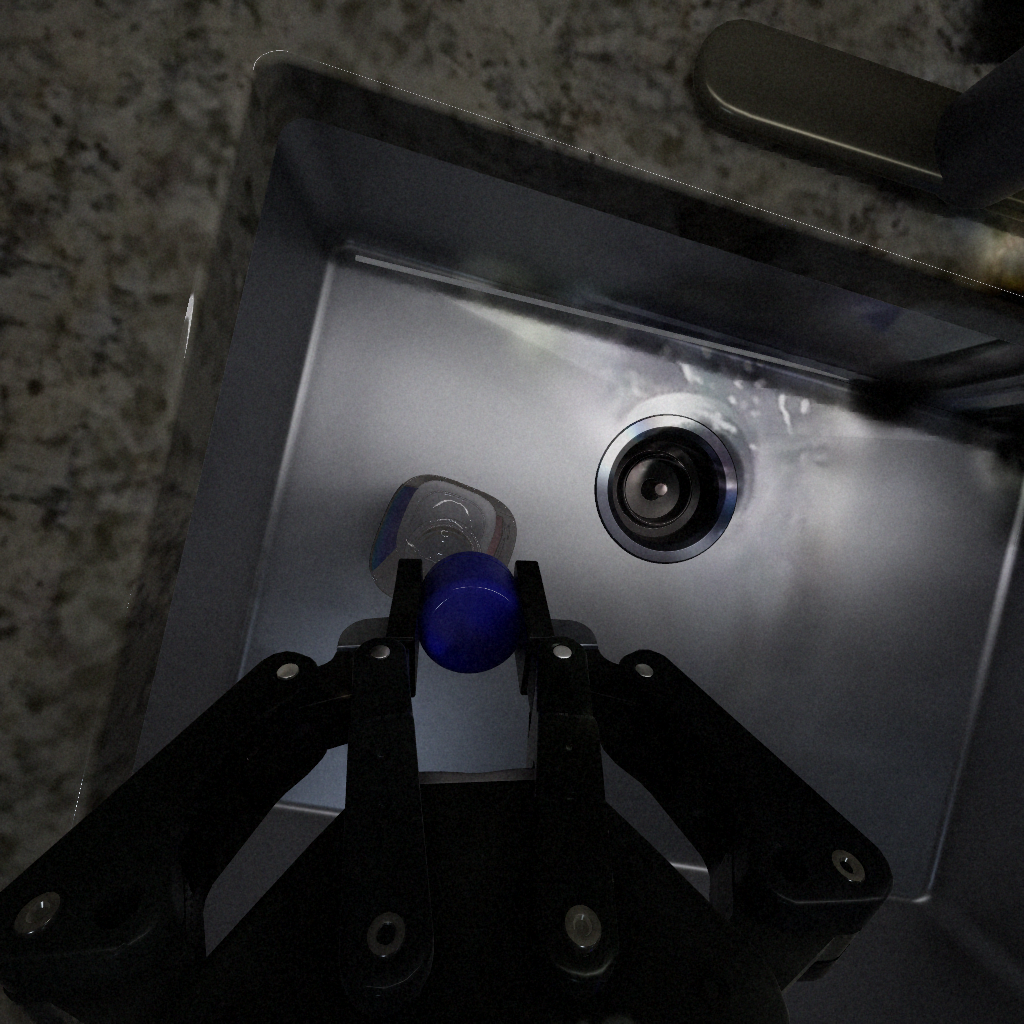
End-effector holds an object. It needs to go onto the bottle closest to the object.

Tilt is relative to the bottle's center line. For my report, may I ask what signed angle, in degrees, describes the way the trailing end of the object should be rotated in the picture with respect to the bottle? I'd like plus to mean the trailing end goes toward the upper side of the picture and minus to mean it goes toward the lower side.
+15°

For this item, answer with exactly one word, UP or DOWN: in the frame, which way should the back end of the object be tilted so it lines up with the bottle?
UP

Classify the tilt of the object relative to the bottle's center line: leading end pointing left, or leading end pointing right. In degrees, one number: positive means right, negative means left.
0

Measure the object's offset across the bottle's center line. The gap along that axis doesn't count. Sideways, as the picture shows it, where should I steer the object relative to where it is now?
Further left

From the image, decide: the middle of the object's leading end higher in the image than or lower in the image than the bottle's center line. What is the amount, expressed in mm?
6.5 mm lower

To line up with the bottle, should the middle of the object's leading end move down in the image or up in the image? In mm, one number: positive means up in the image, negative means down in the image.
6.5

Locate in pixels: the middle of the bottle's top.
(442, 563)

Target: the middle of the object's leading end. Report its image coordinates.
(469, 595)

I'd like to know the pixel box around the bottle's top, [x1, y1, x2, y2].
[408, 529, 475, 596]

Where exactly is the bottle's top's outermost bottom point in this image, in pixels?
(442, 596)

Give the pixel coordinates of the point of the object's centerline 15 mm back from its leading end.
(470, 619)

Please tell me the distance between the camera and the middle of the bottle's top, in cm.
19.4 cm

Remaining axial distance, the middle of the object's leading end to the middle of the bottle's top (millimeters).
Unclear when looking along the axis: about 14 to 35 mm. A look from the side would help.

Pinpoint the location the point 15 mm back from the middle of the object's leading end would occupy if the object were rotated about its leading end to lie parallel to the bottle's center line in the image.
(470, 606)

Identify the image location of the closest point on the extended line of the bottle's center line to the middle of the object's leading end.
(440, 576)

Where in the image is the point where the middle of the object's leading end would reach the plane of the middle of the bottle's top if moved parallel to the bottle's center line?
(466, 579)
